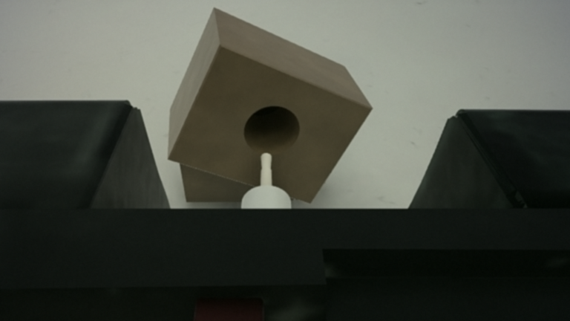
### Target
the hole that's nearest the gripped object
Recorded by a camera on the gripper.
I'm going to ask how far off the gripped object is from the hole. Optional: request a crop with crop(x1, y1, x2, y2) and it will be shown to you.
crop(190, 80, 330, 220)
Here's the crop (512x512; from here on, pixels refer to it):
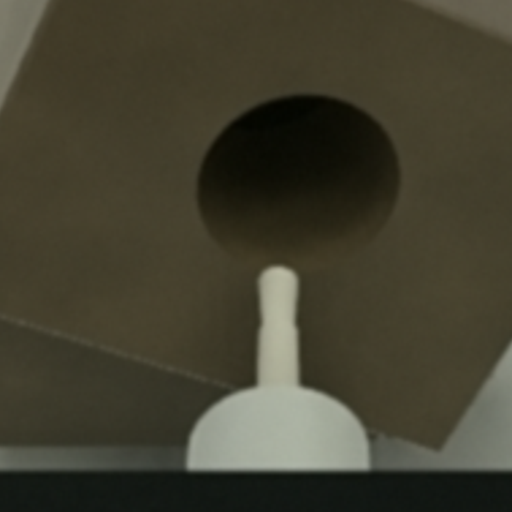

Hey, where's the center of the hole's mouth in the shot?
(299, 186)

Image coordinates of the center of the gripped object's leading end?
(278, 275)

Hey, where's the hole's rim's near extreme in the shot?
(276, 98)

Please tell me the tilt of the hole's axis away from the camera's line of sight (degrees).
31.9°

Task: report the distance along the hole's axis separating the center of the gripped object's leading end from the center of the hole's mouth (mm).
2 mm

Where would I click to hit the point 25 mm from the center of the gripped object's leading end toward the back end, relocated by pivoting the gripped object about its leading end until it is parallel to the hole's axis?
(318, 437)

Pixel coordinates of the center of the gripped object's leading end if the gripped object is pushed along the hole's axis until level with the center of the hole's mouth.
(275, 263)

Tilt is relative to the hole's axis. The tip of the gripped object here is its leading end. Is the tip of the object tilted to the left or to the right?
The tip is tilted to the right.

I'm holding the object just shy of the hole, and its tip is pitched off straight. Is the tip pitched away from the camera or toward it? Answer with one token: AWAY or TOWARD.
TOWARD

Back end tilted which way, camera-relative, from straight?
Away from the camera.

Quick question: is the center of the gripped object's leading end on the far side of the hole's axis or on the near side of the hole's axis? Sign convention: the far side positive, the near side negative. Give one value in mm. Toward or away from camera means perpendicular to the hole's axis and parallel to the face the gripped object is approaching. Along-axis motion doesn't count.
8
